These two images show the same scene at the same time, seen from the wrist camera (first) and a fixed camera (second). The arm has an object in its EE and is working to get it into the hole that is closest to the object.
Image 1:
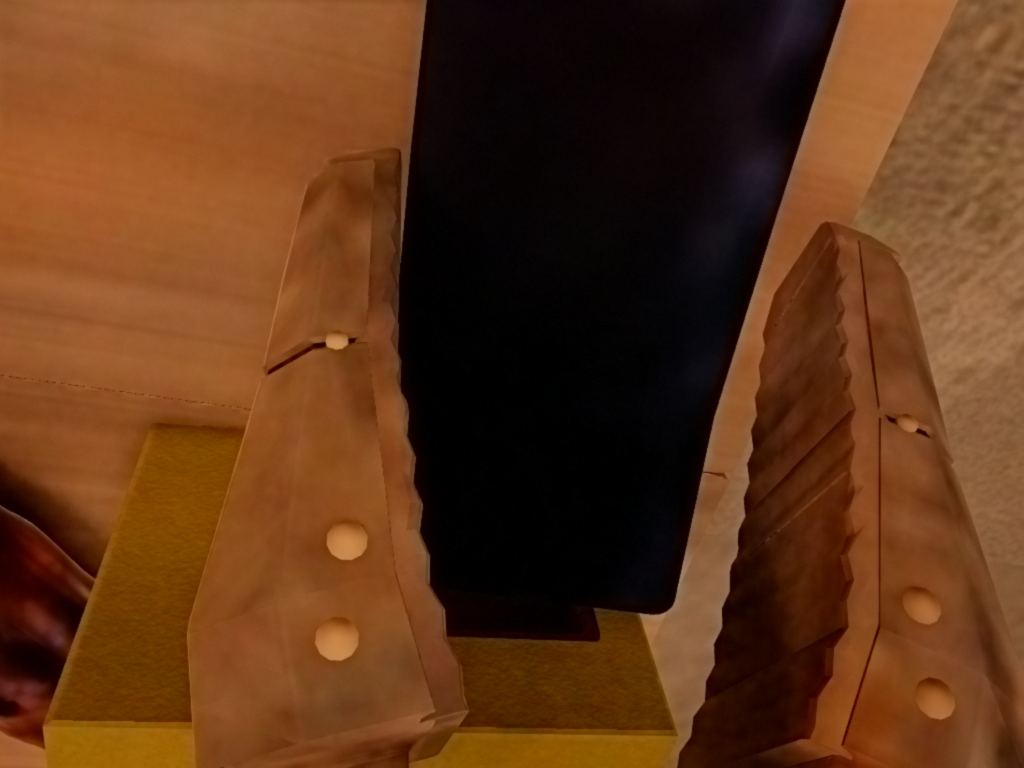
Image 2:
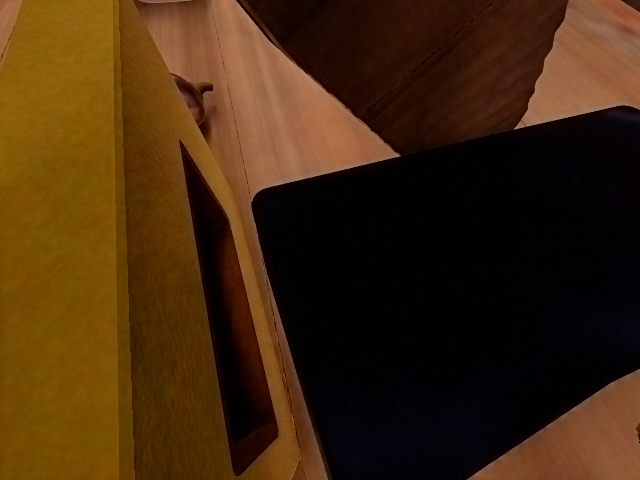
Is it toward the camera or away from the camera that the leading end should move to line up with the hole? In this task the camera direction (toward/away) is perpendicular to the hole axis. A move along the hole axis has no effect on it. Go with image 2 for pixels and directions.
away

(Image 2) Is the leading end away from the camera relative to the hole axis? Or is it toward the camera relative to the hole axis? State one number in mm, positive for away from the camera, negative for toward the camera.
-11.7

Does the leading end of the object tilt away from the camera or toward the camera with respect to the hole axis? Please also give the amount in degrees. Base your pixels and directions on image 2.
toward, 7 degrees

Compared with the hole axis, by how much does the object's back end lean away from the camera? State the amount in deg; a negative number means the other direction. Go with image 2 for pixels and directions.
7

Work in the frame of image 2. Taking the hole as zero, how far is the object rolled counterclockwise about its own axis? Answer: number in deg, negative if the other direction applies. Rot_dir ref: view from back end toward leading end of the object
-8

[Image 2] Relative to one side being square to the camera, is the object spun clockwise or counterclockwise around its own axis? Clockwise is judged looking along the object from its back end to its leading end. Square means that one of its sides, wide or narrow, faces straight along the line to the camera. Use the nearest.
clockwise
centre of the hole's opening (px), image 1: (430, 569)
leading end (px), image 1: (522, 558)
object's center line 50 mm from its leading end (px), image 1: (566, 334)
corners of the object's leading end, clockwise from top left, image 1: (393, 502), (645, 535), (667, 620), (376, 584)
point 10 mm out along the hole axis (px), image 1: (437, 534)
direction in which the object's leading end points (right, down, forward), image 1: [-0.16, 0.90, 0.41]
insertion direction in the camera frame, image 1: [-0.18, 0.84, 0.51]
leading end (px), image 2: (287, 337)
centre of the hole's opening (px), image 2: (230, 288)
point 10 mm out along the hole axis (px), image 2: (269, 275)
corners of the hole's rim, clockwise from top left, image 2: (183, 151), (228, 222), (275, 420), (233, 449)
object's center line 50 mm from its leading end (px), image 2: (483, 268)
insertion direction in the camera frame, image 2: [-0.94, 0.31, -0.12]
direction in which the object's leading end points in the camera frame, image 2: [-0.94, 0.26, -0.23]
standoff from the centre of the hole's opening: 10.9 mm
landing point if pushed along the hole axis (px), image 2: (235, 356)
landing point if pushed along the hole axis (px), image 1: (512, 596)
